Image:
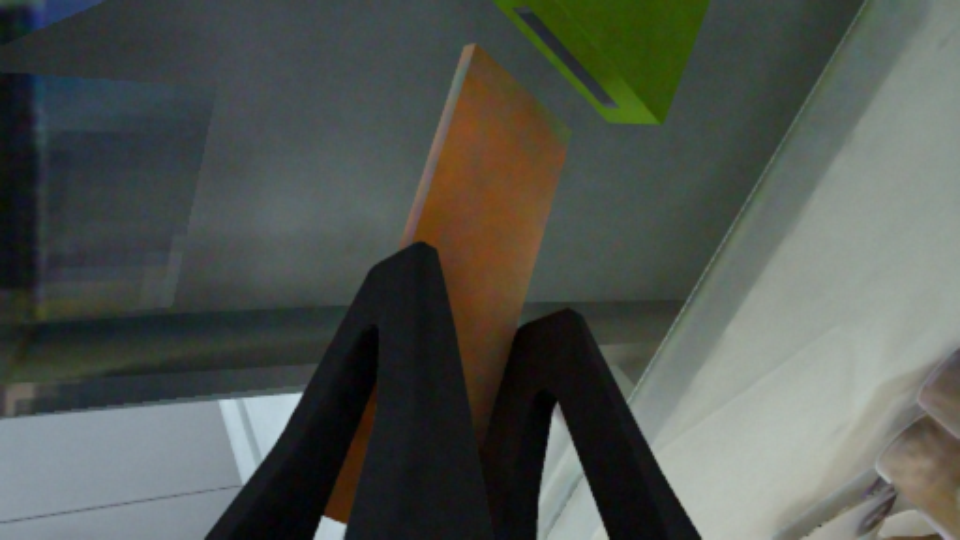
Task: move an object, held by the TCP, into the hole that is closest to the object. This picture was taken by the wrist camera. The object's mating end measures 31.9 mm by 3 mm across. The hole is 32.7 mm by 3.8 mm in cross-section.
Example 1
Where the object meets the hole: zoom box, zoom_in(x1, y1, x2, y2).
zoom_in(270, 0, 780, 510)
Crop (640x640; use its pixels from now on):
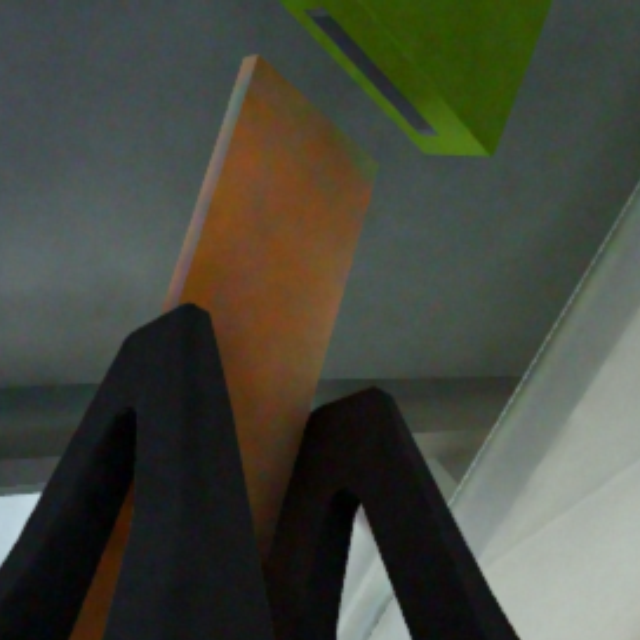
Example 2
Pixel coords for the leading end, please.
(316, 113)
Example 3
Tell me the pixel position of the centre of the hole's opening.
(376, 77)
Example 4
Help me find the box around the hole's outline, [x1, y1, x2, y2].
[310, 15, 434, 130]
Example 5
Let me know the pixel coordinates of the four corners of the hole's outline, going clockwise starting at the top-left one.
(310, 16), (329, 15), (434, 130), (416, 130)
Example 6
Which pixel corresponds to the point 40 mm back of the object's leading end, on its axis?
(244, 349)
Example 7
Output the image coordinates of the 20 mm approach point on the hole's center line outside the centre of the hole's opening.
(331, 187)
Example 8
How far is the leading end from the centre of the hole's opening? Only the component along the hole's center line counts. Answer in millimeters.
10.6 mm
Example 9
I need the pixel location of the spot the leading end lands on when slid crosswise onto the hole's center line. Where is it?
(353, 135)
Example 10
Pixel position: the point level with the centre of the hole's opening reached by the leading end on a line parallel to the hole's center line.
(340, 55)
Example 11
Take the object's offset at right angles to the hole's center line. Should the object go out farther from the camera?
Yes
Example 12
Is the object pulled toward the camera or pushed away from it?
pulled
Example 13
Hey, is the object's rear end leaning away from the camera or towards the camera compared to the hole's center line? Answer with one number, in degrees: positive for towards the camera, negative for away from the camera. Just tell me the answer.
5.6
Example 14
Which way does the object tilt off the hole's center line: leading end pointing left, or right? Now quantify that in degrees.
Left, 5.2 deg
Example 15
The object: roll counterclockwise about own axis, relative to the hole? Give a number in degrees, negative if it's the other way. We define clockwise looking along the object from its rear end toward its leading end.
2.7
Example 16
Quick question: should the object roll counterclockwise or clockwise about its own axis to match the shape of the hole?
Clockwise
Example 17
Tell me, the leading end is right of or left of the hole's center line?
Left
